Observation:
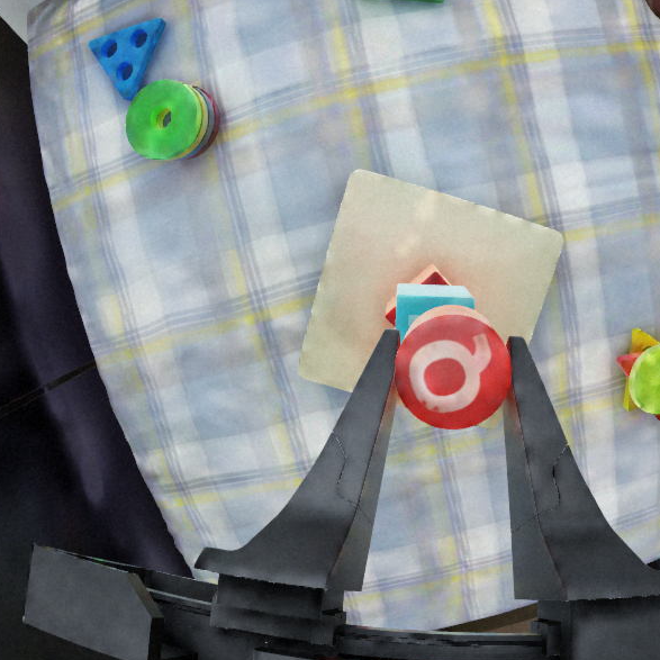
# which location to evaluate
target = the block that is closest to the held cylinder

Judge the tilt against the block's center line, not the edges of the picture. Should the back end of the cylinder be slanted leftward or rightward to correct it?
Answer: It should be slanted rightward.
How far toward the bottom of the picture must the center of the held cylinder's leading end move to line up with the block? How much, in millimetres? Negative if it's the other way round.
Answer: 2
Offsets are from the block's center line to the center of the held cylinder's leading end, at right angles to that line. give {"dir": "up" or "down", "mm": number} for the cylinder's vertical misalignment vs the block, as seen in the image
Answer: {"dir": "up", "mm": 2}
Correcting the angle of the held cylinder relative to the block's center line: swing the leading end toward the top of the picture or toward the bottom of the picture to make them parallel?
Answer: Up
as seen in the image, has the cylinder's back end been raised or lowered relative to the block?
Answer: it's been raised.
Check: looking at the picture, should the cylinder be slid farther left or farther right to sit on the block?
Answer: Farther left
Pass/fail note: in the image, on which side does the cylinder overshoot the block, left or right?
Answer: Right
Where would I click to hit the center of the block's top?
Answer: (434, 335)
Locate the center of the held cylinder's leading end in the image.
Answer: (451, 353)
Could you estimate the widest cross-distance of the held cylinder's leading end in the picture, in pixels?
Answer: 99 px
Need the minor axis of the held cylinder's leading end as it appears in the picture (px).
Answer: 96 px
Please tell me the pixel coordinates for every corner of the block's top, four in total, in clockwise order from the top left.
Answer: (396, 294), (475, 297), (470, 374), (393, 372)
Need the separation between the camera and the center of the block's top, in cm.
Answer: 19.3 cm
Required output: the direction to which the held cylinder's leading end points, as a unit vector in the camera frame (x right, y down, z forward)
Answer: [0.02, -0.14, 0.99]
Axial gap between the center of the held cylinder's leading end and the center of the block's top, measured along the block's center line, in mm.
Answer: Unclear when looking along the axis: probably 24 to 44 mm. A side view would settle it.
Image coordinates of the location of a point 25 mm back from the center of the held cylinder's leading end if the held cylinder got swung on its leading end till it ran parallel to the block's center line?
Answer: (460, 379)
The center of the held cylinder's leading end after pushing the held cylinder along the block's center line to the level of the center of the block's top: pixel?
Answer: (443, 329)
